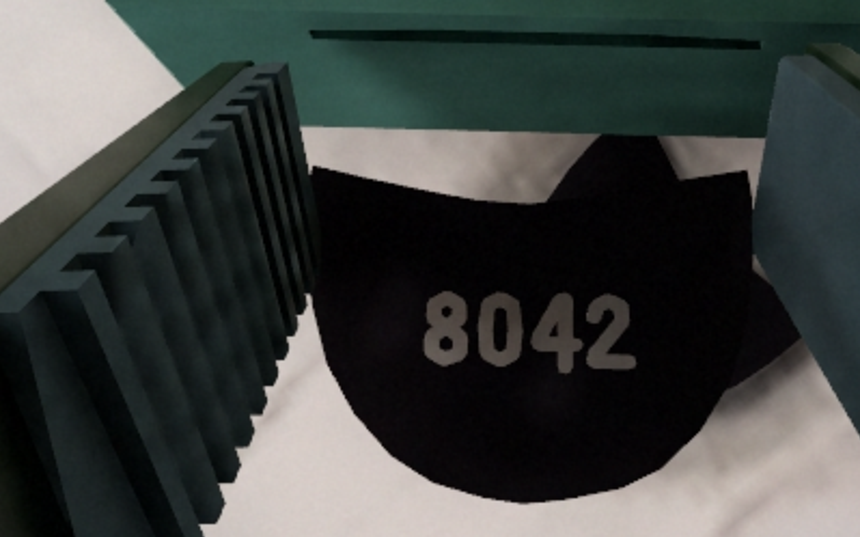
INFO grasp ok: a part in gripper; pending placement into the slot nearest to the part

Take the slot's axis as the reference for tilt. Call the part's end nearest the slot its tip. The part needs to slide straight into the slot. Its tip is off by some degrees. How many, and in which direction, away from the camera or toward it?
9 degrees, toward the camera.
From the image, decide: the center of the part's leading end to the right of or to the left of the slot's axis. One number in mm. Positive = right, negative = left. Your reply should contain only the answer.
-0.3
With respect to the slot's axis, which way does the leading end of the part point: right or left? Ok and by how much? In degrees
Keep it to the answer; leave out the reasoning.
0°
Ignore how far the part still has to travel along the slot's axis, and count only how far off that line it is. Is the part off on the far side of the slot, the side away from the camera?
Yes
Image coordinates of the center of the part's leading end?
(529, 165)
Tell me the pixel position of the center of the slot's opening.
(535, 38)
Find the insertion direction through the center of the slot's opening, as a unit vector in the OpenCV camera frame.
[0.03, -0.97, 0.22]
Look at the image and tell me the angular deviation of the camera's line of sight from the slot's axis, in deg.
57
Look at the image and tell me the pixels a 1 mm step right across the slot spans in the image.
8.4
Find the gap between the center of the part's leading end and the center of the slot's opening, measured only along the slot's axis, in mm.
14.4
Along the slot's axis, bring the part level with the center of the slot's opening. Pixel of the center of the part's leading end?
(532, 58)
